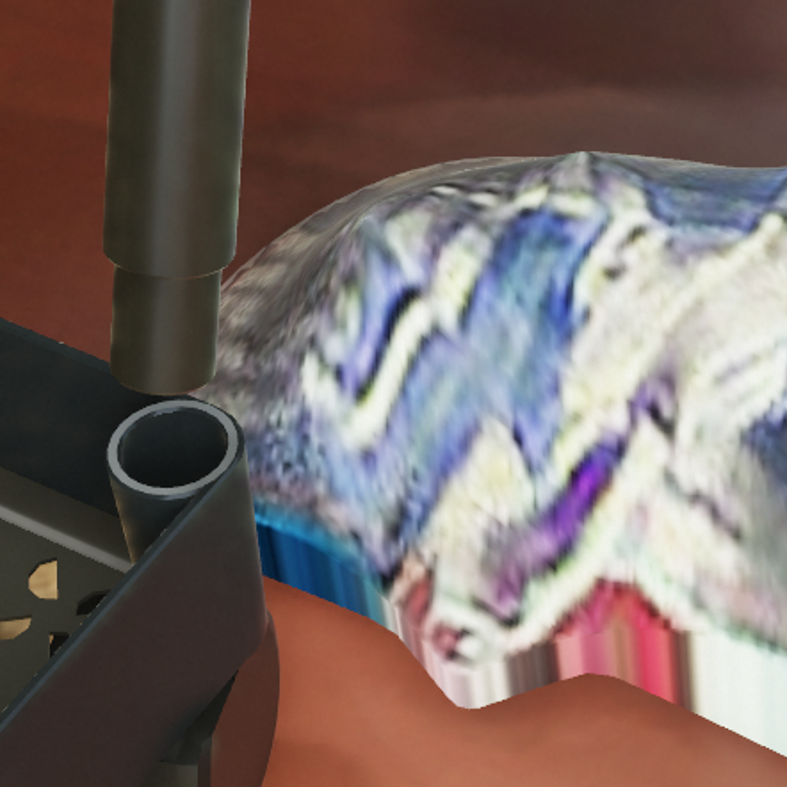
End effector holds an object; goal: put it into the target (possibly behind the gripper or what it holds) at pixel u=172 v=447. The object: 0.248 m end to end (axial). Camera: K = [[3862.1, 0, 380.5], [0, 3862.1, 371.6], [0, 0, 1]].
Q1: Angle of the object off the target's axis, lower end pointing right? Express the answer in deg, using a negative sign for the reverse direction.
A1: -12.7

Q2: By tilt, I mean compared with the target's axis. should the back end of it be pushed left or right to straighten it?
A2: left

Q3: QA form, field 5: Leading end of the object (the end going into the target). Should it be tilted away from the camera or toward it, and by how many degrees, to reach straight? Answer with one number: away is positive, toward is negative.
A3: 16.9°

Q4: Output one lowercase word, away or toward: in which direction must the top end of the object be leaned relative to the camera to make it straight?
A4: toward

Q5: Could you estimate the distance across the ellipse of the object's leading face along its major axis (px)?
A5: 106 px

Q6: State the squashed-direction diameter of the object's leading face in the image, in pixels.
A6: 47 px

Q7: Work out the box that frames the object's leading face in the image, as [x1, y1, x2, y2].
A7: [109, 350, 215, 397]

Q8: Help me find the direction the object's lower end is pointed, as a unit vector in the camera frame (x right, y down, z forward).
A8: [-0.07, 0.90, 0.44]

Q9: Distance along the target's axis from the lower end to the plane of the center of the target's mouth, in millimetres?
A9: 13 mm

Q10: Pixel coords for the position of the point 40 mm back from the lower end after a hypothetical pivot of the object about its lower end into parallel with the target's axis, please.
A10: x=115, y=139

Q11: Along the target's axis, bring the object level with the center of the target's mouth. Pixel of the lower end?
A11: x=176, y=445
